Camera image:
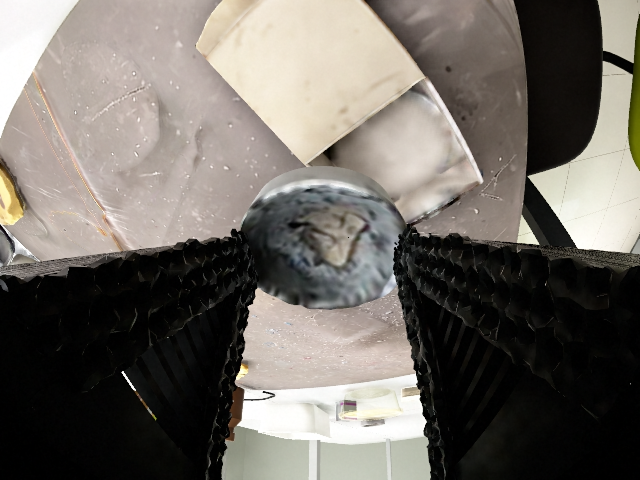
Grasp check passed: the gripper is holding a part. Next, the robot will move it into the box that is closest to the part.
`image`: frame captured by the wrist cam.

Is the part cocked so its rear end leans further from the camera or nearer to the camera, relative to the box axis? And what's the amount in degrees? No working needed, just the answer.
nearer, 6°

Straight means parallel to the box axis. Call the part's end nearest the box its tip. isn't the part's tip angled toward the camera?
no

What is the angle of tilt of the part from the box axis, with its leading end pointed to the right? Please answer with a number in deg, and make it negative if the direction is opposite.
-1

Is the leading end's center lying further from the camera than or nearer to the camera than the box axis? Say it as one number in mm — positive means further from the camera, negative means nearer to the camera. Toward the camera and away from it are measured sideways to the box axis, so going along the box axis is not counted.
0
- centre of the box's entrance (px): (402, 170)
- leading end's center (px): (326, 229)
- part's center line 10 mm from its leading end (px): (326, 250)
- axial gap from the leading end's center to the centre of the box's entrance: 24 mm
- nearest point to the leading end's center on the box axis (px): (418, 213)
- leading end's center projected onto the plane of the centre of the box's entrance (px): (326, 184)
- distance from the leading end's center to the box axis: 30 mm
